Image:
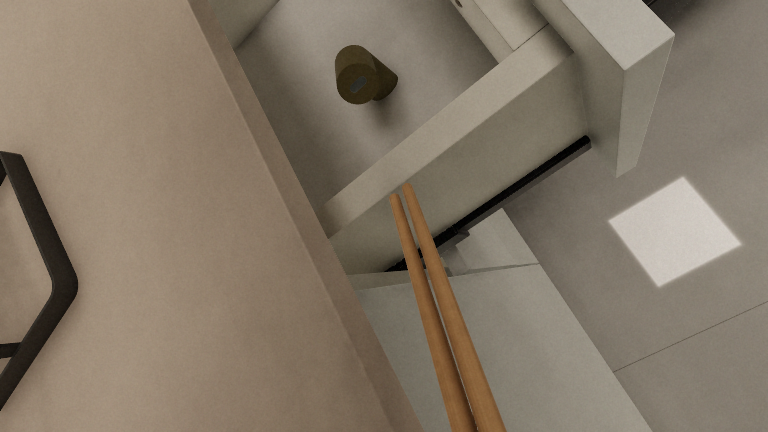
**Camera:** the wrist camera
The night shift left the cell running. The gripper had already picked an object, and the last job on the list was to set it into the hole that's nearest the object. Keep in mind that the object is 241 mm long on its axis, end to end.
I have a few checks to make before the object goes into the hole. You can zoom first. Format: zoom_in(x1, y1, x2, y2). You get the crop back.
zoom_in(280, 30, 540, 290)
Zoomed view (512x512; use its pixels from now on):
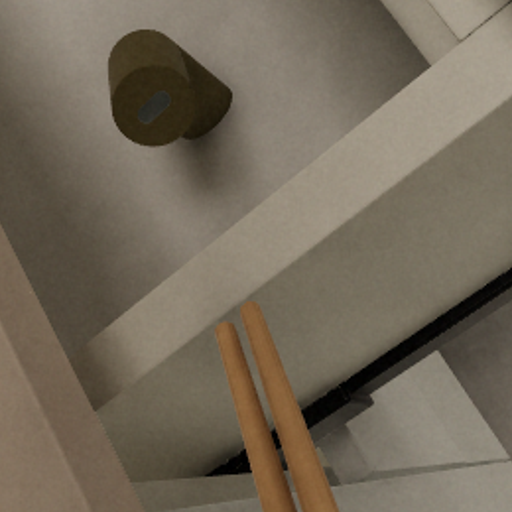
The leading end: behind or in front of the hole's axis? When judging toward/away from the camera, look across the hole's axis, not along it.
In front
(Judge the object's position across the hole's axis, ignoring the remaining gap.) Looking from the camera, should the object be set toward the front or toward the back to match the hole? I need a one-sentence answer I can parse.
It should be set toward the back.
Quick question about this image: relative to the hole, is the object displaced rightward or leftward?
It's displaced rightward.
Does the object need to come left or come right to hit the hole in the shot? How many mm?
Left, 9 mm
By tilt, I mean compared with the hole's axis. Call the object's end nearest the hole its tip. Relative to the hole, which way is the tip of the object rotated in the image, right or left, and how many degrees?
Left, 2 degrees
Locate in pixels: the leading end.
(236, 318)
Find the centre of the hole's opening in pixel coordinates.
(153, 107)
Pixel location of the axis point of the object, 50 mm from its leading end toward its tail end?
(288, 477)
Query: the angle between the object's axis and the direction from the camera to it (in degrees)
36°
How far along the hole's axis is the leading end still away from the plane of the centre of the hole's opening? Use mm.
148 mm
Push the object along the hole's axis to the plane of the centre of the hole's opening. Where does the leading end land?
(173, 85)
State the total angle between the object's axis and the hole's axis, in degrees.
2°
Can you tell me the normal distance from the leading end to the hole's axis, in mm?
11 mm
